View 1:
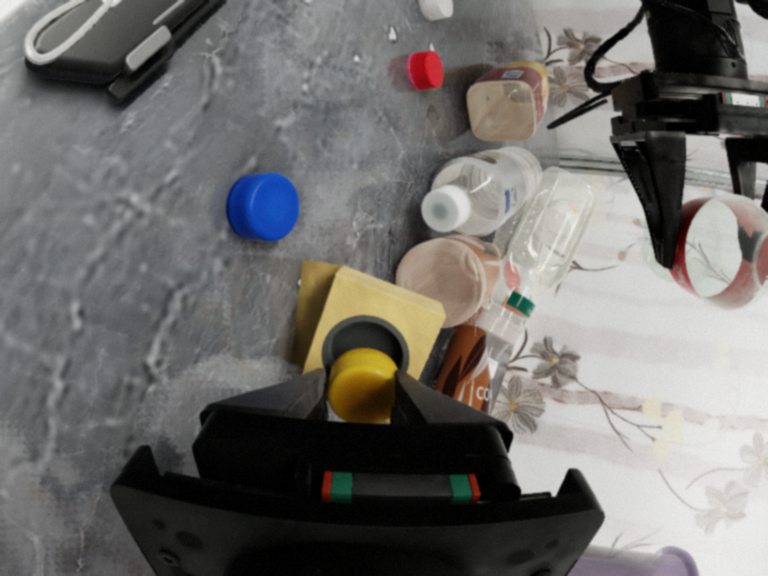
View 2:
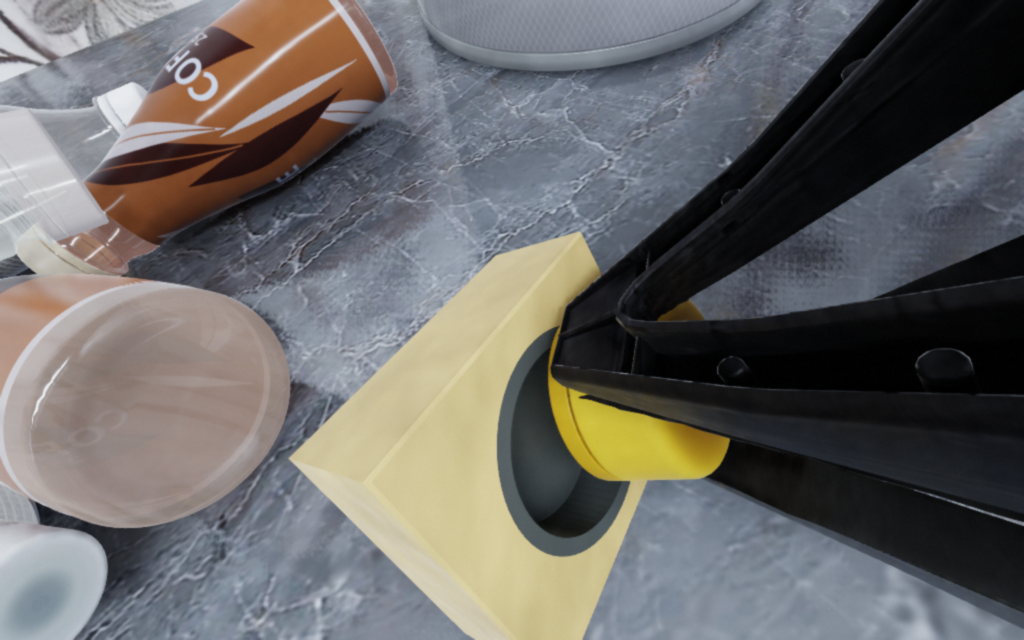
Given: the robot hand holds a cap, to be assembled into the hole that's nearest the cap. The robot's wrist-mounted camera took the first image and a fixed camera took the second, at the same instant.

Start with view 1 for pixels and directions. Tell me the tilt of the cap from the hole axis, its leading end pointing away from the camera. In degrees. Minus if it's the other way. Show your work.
Leading end at (364, 378)
10 mm back along its center line: (364, 390)
If it were straight, that would be at (362, 388)
The difference has a component of 2.1 px away from the camera
At about 2.12 px/mm, that's 2.1 / 2.12 = 1.0 mm
Its back end leans asin(1.0 / 10) = 6° that way, so its leading end points towards the camera
Answer: -6

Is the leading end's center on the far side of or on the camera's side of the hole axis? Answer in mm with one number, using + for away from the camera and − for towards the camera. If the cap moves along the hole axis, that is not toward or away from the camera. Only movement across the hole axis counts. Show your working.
View 1: leading end at (364, 378), hole at (365, 357)
View 2: leading end at (604, 390), hole at (578, 435)
Let g be the gap along the axis, d the offset away from view 1's camera, and s the offset to the right in view 1
s ≈ 1.9 mm
In view 1 it looks 8.8 mm out along the axis: 0.38 g + 0.92 d - 0.01 s = 8.8
In view 2 it looks 4.1 mm out along the axis: 0.8 g + 0.31 d - 0.51 s = 4.1
Solving: g = 3.1 mm, d = 8.3 mm
Answer: 8.3

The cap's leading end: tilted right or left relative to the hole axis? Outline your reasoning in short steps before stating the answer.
Leading end at (364, 378)
10 mm back along its center line: (364, 390)
If it were straight, that would be at (362, 388)
The difference has a component of 2.4 px right
At about 2.41 px/mm, that's 2.4 / 2.41 = 1.0 mm
Its back end leans asin(1.0 / 10) = 6° that way, so its leading end points left
Answer: left
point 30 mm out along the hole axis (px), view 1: (357, 387)
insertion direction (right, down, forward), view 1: [0.05, -0.20, 0.98]
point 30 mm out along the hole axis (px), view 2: (766, 454)
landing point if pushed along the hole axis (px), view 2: (590, 390)
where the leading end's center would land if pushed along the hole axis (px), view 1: (365, 375)

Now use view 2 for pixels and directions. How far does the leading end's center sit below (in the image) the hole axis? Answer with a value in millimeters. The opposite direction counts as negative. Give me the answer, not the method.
-7.9

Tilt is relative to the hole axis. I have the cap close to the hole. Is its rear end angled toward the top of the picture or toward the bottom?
Top
